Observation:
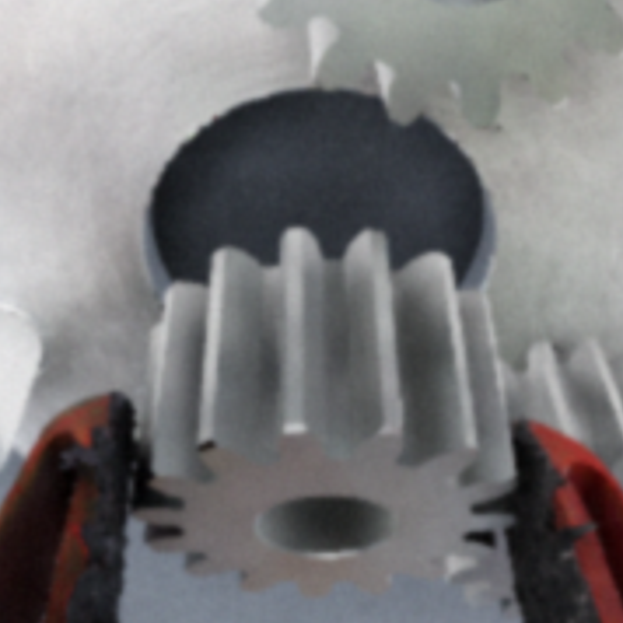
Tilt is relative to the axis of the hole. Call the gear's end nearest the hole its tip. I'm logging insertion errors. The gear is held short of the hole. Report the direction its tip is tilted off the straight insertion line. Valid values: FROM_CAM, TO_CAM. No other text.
TO_CAM
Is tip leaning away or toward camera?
toward
